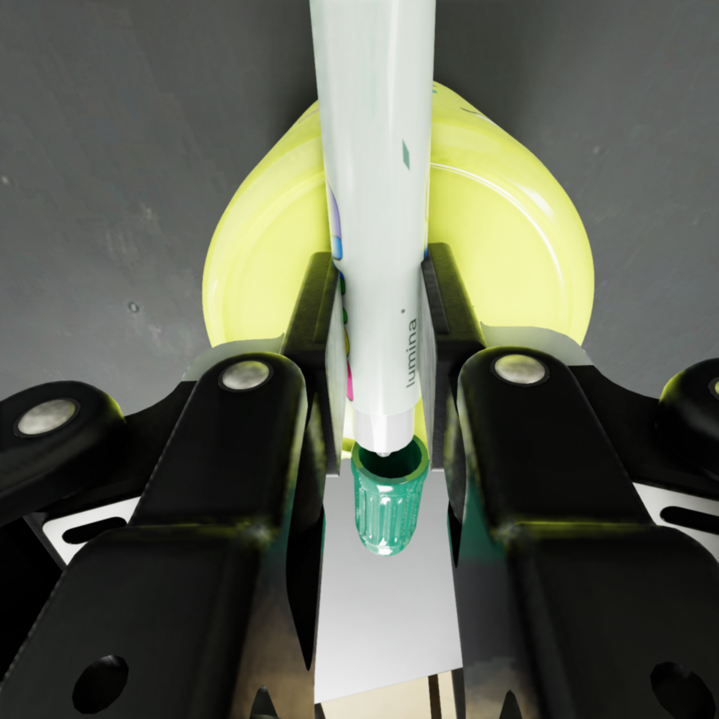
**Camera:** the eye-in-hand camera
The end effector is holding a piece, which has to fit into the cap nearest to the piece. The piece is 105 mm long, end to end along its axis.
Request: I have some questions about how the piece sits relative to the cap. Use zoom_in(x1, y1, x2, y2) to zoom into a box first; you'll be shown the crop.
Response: zoom_in(200, 240, 480, 520)
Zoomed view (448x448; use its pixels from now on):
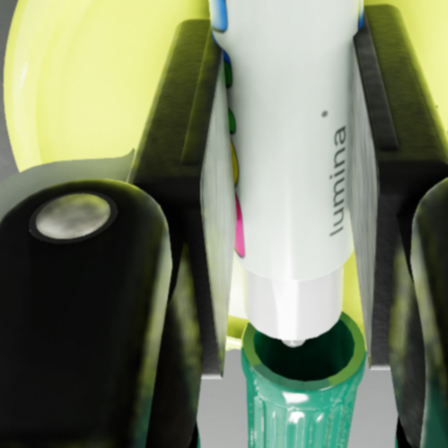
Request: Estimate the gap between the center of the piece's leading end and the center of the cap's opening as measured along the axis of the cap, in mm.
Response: 1.5 mm
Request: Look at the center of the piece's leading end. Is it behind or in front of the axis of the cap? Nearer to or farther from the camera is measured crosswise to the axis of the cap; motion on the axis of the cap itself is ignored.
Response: In front
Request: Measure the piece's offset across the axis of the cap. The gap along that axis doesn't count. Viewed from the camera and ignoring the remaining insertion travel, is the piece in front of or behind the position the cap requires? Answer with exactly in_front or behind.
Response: in_front
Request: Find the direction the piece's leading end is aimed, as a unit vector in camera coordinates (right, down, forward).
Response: [0.05, 0.82, 0.57]
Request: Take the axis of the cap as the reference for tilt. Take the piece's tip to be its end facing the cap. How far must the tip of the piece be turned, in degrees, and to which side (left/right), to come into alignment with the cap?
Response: 3.3 degrees, left
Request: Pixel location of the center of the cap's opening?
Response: [303, 341]
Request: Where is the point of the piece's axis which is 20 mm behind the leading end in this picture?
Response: [290, 234]
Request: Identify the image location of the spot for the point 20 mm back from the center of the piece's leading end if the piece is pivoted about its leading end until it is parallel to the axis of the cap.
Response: [299, 234]
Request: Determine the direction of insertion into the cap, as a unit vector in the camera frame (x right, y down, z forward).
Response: [-0.01, 0.82, 0.58]
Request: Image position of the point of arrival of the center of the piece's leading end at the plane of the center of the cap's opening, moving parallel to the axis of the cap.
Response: [293, 349]
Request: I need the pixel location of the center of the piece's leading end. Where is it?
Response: [293, 342]
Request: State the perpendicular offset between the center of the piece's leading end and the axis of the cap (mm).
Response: 2.3 mm
